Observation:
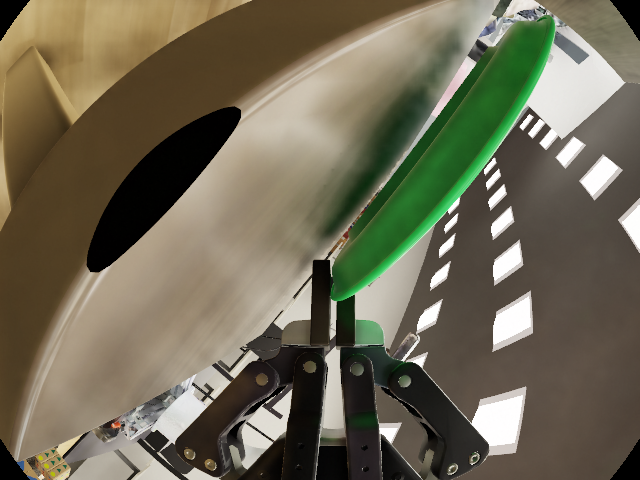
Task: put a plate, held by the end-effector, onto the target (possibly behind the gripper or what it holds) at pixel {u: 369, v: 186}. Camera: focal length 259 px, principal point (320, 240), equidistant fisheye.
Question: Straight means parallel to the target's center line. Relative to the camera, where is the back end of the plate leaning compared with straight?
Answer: Away from the camera
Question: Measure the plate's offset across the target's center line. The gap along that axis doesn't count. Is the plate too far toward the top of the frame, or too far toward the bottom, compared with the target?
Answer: Too far toward the top
